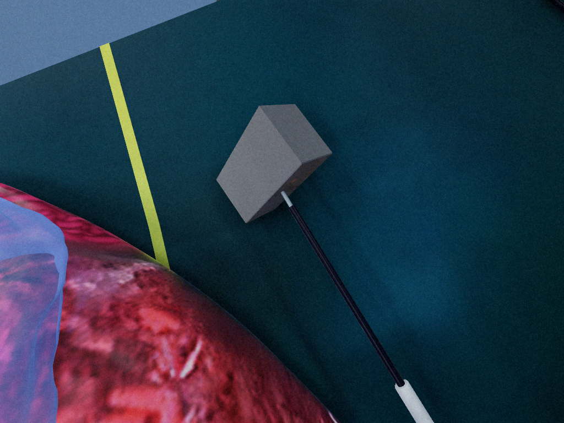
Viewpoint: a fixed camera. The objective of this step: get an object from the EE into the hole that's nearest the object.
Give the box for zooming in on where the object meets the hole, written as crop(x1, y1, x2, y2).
crop(230, 130, 330, 230)
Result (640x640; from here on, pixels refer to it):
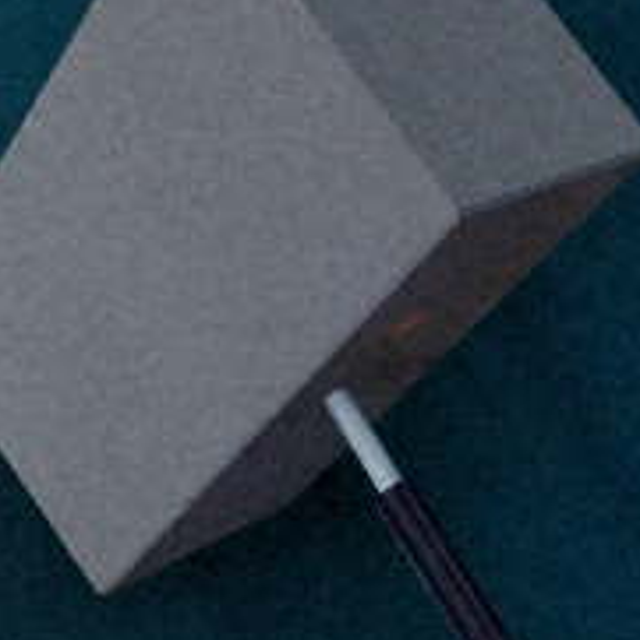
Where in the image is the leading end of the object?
[335, 395]
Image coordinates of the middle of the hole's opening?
[399, 328]
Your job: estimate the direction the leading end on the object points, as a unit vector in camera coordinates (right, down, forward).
[-0.52, -0.85, 0.13]
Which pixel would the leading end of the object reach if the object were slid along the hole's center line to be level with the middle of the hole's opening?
[324, 380]
